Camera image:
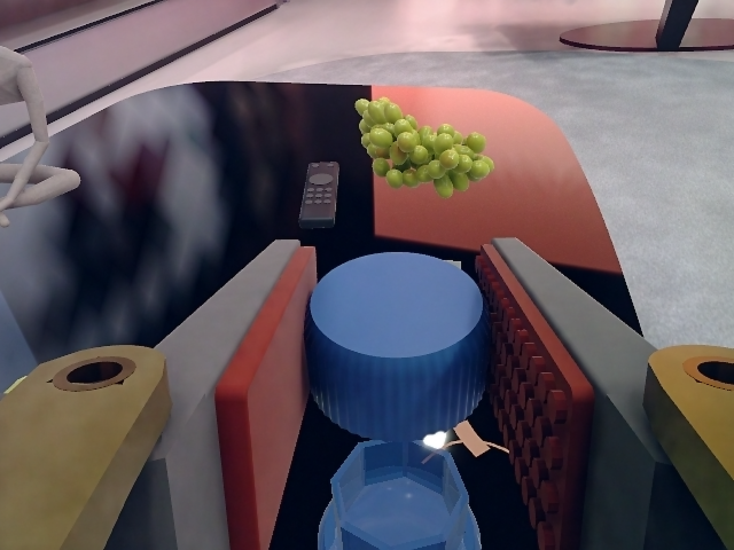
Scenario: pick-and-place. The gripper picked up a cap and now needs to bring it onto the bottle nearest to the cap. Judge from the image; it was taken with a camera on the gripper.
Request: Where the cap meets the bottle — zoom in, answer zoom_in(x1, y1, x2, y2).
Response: zoom_in(160, 150, 560, 550)
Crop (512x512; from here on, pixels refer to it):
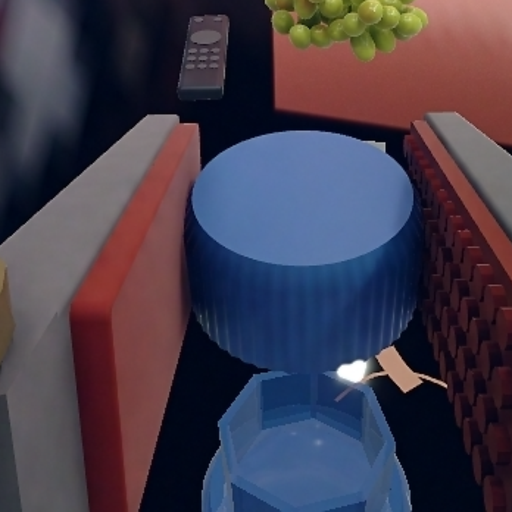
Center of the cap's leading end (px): (302, 284)
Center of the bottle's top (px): (305, 432)
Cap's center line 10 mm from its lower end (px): (302, 227)
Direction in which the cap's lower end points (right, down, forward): [0.04, 0.82, 0.58]
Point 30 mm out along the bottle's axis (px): (305, 280)
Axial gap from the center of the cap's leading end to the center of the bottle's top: 20.2 mm
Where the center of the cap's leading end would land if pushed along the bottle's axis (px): (303, 379)
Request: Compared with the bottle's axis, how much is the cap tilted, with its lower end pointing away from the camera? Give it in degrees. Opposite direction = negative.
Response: -1
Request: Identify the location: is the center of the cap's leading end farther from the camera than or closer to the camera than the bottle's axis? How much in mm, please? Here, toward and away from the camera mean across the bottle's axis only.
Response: 9.1 mm farther
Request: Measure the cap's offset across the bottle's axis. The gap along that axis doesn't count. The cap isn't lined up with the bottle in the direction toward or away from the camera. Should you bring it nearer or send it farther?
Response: Nearer
